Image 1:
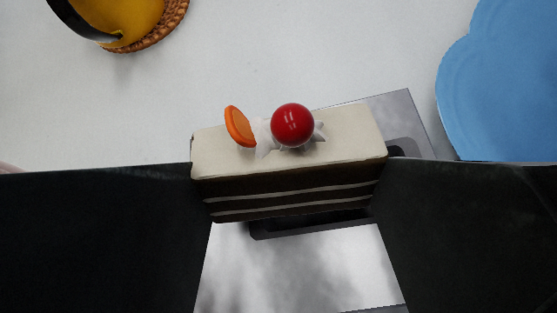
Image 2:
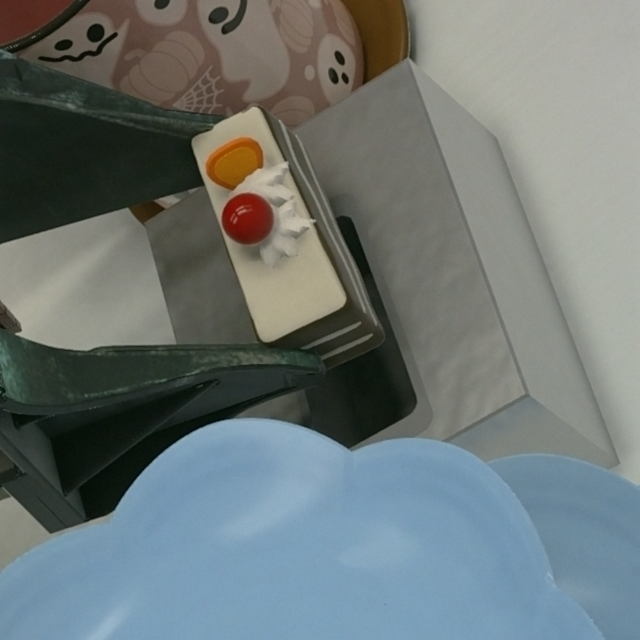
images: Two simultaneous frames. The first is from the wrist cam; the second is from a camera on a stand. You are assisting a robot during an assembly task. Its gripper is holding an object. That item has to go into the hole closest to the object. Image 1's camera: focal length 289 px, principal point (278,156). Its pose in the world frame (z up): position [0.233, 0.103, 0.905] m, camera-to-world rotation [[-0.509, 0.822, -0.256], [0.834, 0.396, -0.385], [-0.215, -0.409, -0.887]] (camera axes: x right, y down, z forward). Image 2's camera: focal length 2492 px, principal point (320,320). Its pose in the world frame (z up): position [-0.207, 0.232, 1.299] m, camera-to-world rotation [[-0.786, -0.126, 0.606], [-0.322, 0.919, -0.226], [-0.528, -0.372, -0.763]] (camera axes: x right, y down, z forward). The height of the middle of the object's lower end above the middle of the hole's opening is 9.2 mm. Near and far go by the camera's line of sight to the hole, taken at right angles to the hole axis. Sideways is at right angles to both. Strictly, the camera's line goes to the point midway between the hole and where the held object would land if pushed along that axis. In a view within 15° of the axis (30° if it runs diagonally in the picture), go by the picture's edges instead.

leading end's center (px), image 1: (287,190)
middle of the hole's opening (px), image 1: (333,190)
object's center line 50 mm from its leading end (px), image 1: (283,107)
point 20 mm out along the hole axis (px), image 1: (331,174)
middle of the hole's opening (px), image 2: (339,333)
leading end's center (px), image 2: (306,262)
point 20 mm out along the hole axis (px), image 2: (299,305)
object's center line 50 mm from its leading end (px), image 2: (242,199)
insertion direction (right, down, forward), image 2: [0.53, 0.37, 0.76]
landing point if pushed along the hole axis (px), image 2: (323,275)
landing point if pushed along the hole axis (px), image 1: (291,196)

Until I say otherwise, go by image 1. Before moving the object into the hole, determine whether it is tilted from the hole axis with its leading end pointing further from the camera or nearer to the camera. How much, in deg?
nearer, 9°

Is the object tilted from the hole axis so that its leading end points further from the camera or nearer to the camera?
nearer

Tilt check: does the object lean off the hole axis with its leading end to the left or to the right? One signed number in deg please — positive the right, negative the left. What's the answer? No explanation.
-12

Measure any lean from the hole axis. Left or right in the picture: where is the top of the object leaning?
Right
